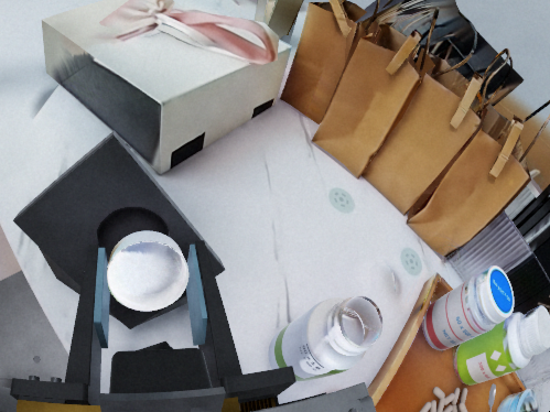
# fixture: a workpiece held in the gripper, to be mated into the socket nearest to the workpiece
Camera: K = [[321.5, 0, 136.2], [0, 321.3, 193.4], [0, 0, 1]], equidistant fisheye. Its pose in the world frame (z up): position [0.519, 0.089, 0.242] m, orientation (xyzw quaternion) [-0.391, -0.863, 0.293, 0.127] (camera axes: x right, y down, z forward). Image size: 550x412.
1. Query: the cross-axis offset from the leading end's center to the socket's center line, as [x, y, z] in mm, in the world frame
[2.1, -6.9, 5.1]

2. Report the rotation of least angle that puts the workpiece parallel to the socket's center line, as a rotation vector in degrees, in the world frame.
[-3, 3, 0]

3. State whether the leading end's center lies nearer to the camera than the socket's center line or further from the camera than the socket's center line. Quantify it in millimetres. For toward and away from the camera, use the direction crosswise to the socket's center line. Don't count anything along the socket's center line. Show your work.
Leading end at (146, 264), socket at (132, 241)
Gap along the axis ≈ 14.6 mm
Pushed straight in, it lands at (145, 250)
Its miss has a component of 9.9 px further from the camera
Scale that way ≈ 1.58 px/mm
Offset = 9.9 / 1.58 = 6.3 mm
Answer: 6.3 mm further

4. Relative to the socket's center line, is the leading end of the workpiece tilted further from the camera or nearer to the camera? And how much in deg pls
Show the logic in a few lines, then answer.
Leading end at (146, 264)
10 mm back along its center line: (147, 274)
If it were straight, that would be at (147, 275)
The difference has a component of 1.4 px nearer to the camera
At about 1.68 px/mm, that's 1.4 / 1.68 = 0.8 mm
Its rear end leans asin(0.8 / 10) = 5° that way, so its leading end points further from the camera
Answer: 5° further

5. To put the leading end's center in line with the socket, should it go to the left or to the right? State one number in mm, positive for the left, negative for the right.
6.3

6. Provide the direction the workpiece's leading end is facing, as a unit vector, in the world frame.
[-0.59, -0.54, -0.60]
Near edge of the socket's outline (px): (130, 206)
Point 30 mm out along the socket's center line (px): (133, 272)
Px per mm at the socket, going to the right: 1.8
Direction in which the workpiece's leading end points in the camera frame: [-0.01, -0.27, 0.96]
